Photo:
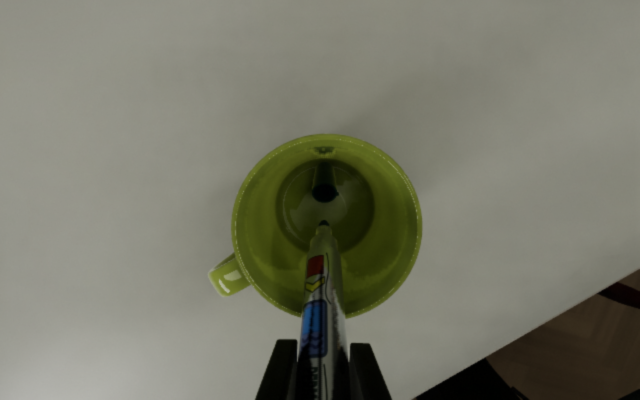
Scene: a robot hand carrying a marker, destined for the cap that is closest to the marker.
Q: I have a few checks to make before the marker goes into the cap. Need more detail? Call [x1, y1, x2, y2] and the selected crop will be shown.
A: [260, 160, 390, 290]
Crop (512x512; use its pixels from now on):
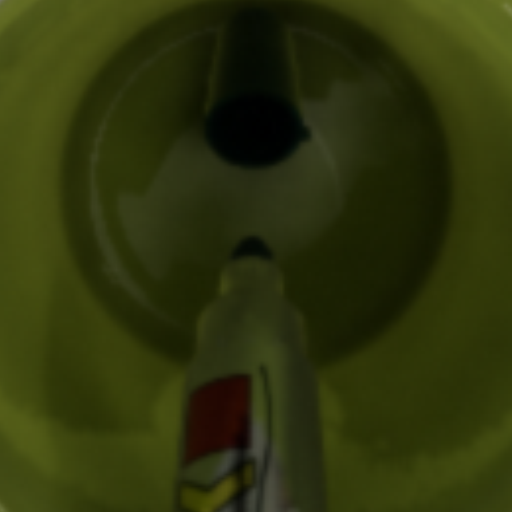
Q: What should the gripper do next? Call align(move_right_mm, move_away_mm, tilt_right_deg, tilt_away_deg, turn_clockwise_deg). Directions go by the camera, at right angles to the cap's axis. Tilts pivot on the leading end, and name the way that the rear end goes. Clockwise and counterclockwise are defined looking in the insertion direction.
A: align(0.1, 2.0, 0, 0, 0)
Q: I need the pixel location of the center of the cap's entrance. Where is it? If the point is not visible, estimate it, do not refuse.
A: (253, 130)
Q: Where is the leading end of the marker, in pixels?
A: (252, 242)
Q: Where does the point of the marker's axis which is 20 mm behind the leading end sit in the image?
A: (251, 349)
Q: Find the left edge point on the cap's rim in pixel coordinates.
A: (210, 130)
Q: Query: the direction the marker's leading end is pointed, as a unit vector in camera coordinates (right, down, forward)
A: [0.02, -0.64, 0.77]
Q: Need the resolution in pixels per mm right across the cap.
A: 5.7
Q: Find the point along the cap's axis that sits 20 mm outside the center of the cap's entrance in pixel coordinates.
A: (253, 208)
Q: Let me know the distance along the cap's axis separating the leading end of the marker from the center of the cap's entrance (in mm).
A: 30
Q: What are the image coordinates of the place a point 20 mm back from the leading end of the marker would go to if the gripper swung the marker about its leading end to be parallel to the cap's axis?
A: (250, 349)
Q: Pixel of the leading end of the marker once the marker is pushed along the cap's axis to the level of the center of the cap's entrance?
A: (253, 121)
